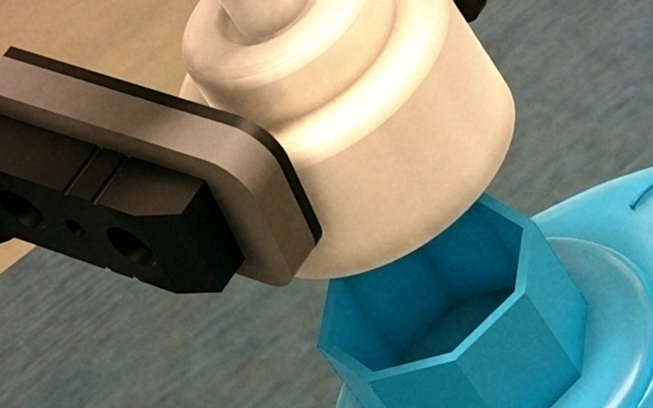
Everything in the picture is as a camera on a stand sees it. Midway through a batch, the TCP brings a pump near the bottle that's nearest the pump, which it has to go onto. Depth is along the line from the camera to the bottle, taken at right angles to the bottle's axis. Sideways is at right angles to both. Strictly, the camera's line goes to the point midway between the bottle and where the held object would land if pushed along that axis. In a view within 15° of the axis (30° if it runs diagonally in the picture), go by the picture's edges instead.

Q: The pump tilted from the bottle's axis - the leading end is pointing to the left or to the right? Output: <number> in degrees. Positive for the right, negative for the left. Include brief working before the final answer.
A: Leading end at [379, 165]
20 mm back along its center line: [299, 46]
If it were straight, that would be at [298, 47]
The difference has a component of 1.2 px to the right
At about 8.79 px/mm, that's 1.2 / 8.79 = 0.1 mm
Its top leans asin(0.1 / 20) = 0° that way
Final answer: 0
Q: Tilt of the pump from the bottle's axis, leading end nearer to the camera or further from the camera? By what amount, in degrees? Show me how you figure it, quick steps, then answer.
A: If it were straight, the pump would be seen about 54° from end-on
It's seen about 55° from end-on
Its top leans 55 - 54 = 1° further from the camera, so its leading end points nearer to the camera
Final answer: Nearer, 1 deg
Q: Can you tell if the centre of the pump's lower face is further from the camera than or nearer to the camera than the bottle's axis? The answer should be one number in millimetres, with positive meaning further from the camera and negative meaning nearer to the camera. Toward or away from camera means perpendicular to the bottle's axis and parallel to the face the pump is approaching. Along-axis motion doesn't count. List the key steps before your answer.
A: Leading end at [379, 165], bottle at [424, 283]
Gap along the axis ≈ 14.8 mm
Pushed straight on, it lands at [435, 246]
Its miss has a component of 24.4 px further from the camera
Scale that way ≈ 5.13 px/mm
Offset = 24.4 / 5.13 = 4.8 mm
Final answer: 4.8
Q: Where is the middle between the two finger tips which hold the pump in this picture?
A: [339, 62]
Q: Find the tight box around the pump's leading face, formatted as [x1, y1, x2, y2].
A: [247, 56, 514, 279]
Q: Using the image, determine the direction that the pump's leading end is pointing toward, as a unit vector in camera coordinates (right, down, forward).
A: [0.45, 0.64, 0.63]
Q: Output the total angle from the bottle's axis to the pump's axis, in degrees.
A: 1 deg
